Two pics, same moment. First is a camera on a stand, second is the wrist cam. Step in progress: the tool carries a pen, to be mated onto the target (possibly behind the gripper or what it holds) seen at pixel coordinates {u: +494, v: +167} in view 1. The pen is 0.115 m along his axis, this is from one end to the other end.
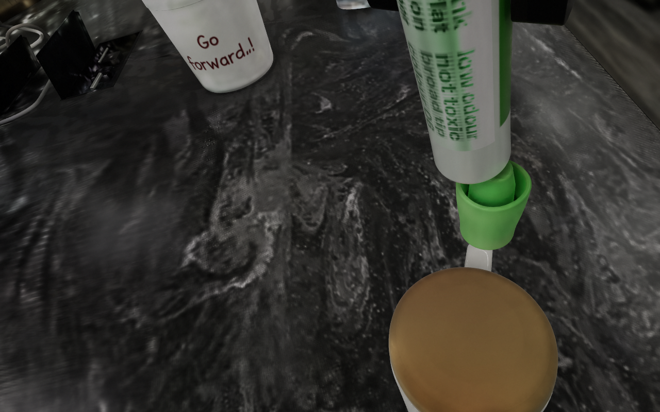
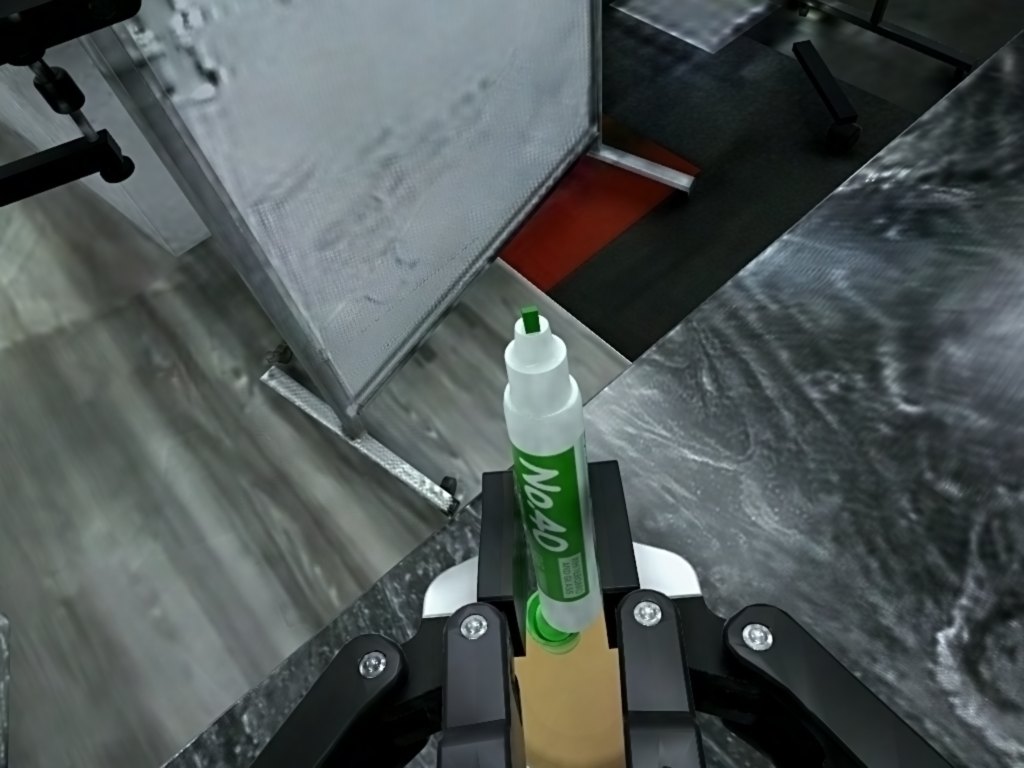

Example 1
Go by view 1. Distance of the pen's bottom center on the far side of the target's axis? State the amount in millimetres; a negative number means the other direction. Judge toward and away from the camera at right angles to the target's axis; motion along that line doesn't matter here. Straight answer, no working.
1
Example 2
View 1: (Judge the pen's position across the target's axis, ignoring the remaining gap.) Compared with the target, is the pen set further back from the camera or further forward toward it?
Further back
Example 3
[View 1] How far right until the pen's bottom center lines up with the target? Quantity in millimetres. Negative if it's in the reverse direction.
6
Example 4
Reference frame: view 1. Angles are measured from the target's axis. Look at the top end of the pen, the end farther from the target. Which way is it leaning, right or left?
Left
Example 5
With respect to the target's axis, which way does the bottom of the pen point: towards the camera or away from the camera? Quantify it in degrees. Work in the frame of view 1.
away, 12.4°
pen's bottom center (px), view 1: (471, 153)
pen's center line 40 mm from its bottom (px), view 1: (457, 28)
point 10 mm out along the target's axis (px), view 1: (497, 139)
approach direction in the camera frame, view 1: [0.24, 0.60, 0.76]
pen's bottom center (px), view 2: (571, 604)
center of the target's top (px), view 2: (552, 610)
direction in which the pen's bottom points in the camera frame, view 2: [0.13, 0.70, 0.70]
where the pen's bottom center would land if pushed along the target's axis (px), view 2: (571, 607)
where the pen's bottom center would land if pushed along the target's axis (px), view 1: (470, 162)
